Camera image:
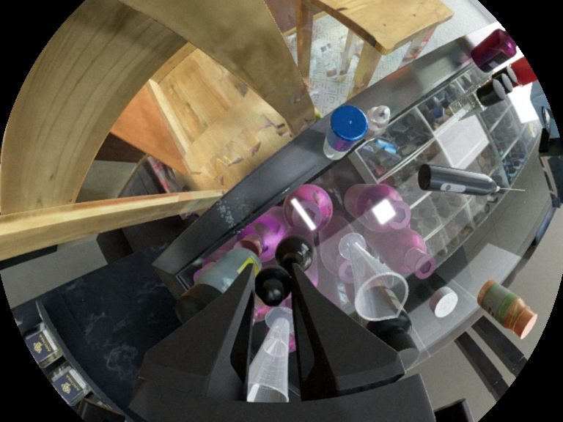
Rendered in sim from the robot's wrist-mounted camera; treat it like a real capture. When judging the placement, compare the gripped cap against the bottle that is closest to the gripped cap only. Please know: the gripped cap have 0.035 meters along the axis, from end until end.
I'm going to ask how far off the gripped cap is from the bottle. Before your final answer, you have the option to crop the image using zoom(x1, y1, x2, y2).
zoom(210, 210, 340, 340)
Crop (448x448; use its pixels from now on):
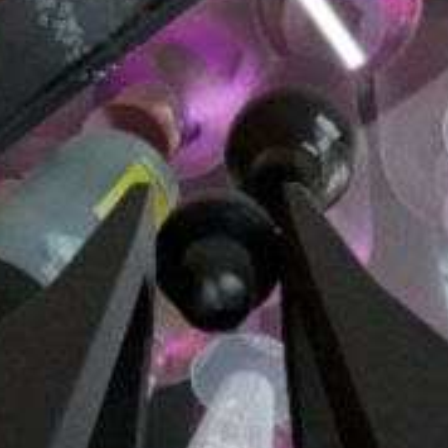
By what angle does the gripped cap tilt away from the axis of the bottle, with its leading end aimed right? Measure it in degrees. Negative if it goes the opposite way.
-6
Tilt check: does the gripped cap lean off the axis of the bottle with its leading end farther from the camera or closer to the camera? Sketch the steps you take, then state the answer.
Leading end at (218, 245)
30 mm back along its center line: (215, 294)
If it were straight, that would be at (177, 338)
The difference has a component of 47.8 px closer to the camera
At about 5.53 px/mm, that's 47.8 / 5.53 = 8.6 mm
Its rear end leans asin(8.6 / 30) = 17° that way, so its leading end points farther from the camera
So: farther
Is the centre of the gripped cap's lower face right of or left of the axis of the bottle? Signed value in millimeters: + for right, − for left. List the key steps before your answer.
Leading end at (218, 245), bottle at (278, 195)
Gap along the axis ≈ 31.3 mm
Pushed straight on, it lands at (245, 182)
Its miss has a component of 35.6 px left
Scale that way ≈ 4.44 px/mm
Offset = 35.6 / 4.44 = 8.0 mm
So: -8.0
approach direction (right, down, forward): [0.16, -0.13, 0.98]
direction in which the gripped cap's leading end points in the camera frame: [-0.03, 0.12, 0.99]
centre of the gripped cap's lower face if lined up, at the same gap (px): (258, 262)
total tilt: 18 degrees
